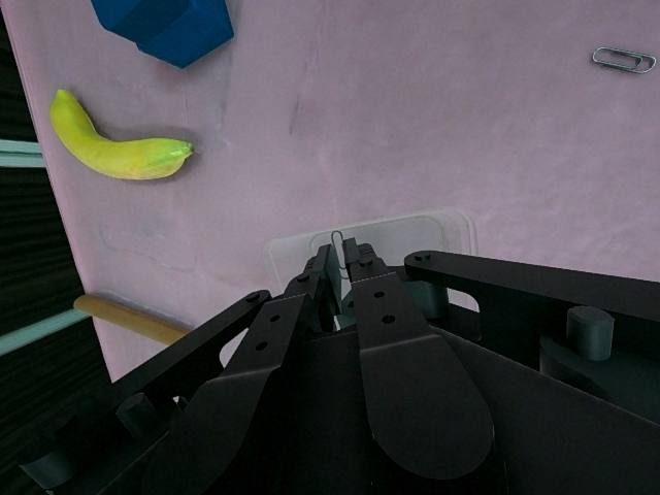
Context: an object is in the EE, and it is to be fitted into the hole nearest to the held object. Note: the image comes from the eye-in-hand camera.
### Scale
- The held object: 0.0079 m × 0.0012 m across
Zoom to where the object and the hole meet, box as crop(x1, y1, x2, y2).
crop(300, 220, 410, 330)
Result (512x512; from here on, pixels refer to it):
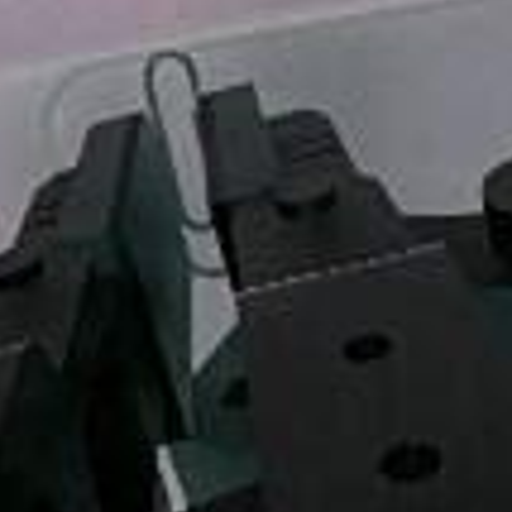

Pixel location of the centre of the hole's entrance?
(273, 386)

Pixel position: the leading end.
(218, 278)

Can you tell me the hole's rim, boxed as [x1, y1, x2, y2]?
[220, 367, 328, 406]

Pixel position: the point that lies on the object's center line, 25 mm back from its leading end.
(166, 78)

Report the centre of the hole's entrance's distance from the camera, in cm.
13.6 cm

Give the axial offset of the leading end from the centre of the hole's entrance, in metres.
0.0165 m

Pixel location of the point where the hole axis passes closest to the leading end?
(233, 268)

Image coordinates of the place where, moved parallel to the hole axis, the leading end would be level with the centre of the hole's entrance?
(259, 397)

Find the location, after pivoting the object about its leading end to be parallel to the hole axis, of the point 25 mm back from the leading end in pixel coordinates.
(151, 86)

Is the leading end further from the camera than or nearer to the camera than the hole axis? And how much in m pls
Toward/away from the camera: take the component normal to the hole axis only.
nearer, 0.0016 m

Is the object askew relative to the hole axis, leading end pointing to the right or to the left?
left

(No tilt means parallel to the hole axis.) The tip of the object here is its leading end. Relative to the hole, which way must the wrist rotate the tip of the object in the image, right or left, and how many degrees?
Right, 5 degrees

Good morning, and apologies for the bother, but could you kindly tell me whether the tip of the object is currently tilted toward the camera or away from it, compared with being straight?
Toward

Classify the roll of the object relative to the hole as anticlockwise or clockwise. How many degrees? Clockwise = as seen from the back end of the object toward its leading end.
Hard to tell from this view: probably between 24 degrees clockwise and 11 degrees anticlockwise. I'd look again from closer, or from another side.

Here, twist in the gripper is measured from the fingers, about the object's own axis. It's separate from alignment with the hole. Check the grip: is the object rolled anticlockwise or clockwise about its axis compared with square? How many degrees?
Can't tell exactly from this view: probably between 25 degrees clockwise and 9 degrees anticlockwise. I'd look again from closer, or from another side.

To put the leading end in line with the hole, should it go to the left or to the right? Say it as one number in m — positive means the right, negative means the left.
0.0021

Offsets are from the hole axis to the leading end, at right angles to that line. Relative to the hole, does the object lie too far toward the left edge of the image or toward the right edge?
It lies too far toward the left edge.

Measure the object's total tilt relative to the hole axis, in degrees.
13 degrees
